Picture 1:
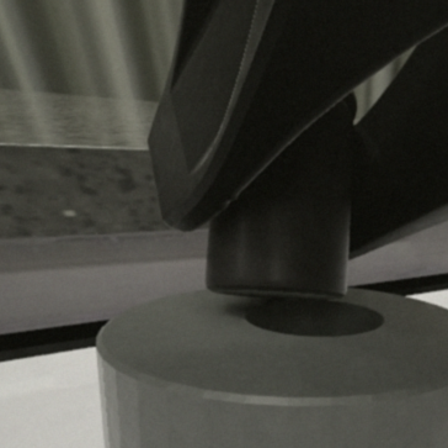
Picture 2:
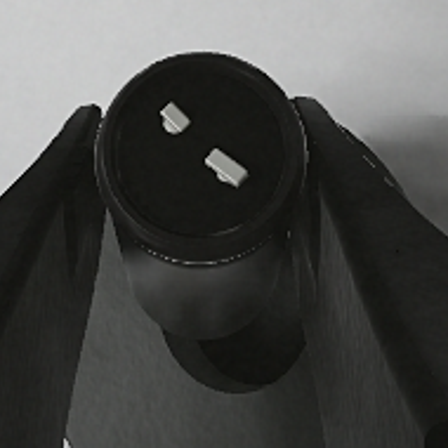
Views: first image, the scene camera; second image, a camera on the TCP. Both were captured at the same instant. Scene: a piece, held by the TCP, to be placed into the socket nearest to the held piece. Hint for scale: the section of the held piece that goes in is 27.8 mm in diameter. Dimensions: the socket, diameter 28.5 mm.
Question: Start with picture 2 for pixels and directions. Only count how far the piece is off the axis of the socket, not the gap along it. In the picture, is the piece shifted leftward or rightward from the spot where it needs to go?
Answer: It's shifted leftward.

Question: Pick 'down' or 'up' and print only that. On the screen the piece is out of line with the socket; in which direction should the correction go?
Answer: down

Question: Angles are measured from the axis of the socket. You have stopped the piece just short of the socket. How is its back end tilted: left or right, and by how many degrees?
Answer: Right, 11°

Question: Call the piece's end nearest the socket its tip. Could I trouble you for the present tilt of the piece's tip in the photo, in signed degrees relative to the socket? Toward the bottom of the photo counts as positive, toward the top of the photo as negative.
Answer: +11°

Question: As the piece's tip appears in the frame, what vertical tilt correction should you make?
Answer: Tip tilted up
